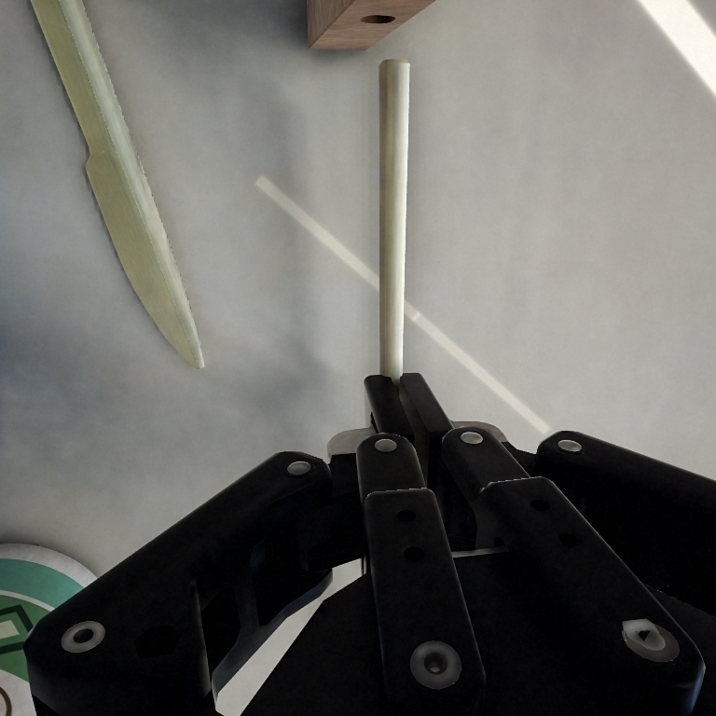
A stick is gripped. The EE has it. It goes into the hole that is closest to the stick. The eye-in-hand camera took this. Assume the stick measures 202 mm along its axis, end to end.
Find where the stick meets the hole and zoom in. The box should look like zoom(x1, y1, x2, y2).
zoom(300, 0, 520, 220)
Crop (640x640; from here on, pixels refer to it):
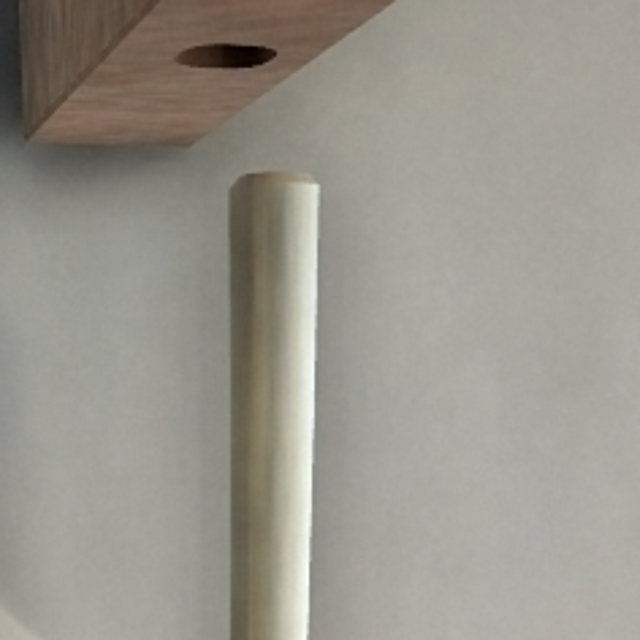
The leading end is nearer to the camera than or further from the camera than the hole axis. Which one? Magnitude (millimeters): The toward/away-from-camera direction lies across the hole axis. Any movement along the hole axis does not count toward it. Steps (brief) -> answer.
Leading end at (273, 175), hole at (225, 56)
Gap along the axis ≈ 7.5 mm
Pushed straight in, it lands at (273, 67)
Its miss has a component of 11.6 px further from the camera
Scale that way ≈ 3.16 px/mm
Offset = 11.6 / 3.16 = 3.7 mm
Final answer: further, 3.7 mm
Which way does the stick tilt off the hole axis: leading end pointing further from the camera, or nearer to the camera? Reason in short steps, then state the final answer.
If it were straight, the stick would be seen about 81° from end-on
It's seen about 85° from end-on
Its back end leans 85 - 81 = 4° further from the camera, so its leading end points nearer to the camera
Final answer: nearer
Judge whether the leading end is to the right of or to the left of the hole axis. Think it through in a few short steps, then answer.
Leading end at (273, 175), hole at (225, 56)
Gap along the axis ≈ 7.5 mm
Pushed straight in, it lands at (273, 67)
Its miss has a component of 48.2 px to the right
Scale that way ≈ 13.25 px/mm
Offset = 48.2 / 13.25 = 3.6 mm
Final answer: right
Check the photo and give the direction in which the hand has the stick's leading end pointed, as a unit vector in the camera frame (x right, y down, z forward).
[-0.02, -0.94, -0.35]
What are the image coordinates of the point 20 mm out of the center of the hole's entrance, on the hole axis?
(226, 344)
